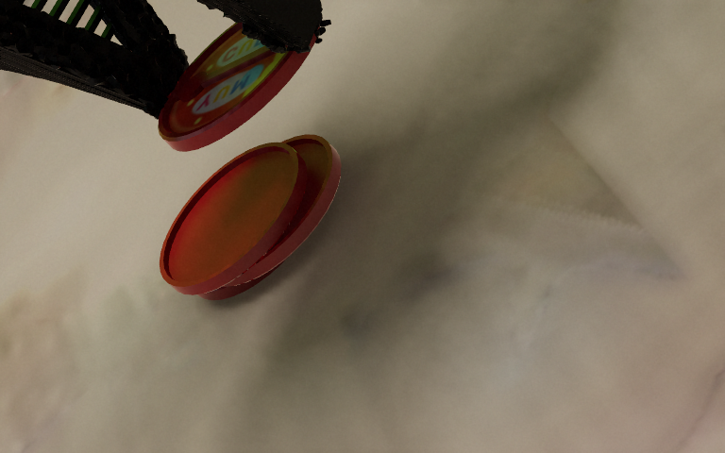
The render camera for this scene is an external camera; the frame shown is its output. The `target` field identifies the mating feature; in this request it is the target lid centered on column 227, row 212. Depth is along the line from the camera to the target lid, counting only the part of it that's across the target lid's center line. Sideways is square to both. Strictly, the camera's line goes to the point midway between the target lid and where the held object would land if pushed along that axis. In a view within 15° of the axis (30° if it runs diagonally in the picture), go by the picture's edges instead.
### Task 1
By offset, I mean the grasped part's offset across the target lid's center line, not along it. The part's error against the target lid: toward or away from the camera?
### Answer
Toward

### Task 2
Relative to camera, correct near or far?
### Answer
Far

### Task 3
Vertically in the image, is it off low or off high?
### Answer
High

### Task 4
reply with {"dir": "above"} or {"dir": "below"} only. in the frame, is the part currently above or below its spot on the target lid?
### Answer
{"dir": "above"}

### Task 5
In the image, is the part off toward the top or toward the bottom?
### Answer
Top

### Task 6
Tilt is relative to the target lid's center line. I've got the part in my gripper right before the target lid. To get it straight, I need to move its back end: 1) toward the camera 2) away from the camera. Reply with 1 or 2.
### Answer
1

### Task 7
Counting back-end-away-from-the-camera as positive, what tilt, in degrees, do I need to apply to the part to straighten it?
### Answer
-3 degrees

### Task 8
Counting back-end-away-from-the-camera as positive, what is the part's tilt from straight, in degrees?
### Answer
3 degrees

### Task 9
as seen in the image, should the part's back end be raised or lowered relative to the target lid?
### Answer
it should be lowered.

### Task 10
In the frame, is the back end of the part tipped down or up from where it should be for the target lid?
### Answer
up
